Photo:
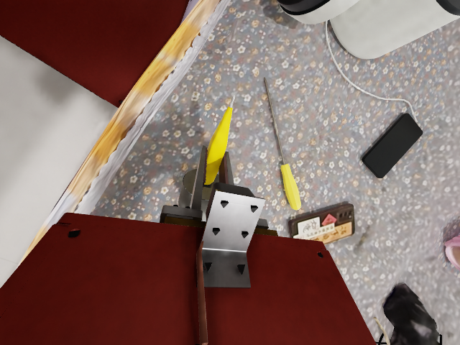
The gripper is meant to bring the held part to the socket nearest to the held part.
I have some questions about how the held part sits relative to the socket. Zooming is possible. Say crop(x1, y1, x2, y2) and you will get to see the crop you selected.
crop(170, 120, 270, 220)
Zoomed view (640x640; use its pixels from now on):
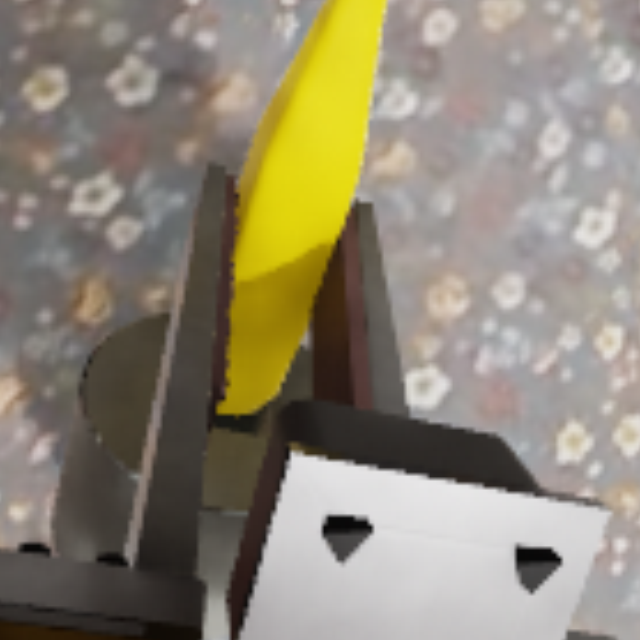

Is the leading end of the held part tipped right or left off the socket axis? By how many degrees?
0°

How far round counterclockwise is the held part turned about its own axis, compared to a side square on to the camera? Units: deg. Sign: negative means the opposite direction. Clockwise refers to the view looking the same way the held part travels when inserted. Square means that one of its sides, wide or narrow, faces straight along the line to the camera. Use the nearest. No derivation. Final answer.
18

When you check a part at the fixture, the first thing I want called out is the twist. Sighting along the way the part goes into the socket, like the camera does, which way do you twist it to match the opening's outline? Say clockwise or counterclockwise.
clockwise

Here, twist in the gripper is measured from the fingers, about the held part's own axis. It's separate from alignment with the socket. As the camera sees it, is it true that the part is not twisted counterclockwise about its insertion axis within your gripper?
No

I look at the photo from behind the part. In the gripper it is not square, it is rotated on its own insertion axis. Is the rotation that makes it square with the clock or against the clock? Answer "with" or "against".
with
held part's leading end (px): (227, 397)
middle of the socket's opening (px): (226, 402)
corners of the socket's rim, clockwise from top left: (183, 366), (274, 387), (271, 439), (175, 419)
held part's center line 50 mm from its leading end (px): (293, 197)
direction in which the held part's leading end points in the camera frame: [-0.32, 0.75, 0.58]
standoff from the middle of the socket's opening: 1.3 mm
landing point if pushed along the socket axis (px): (225, 401)
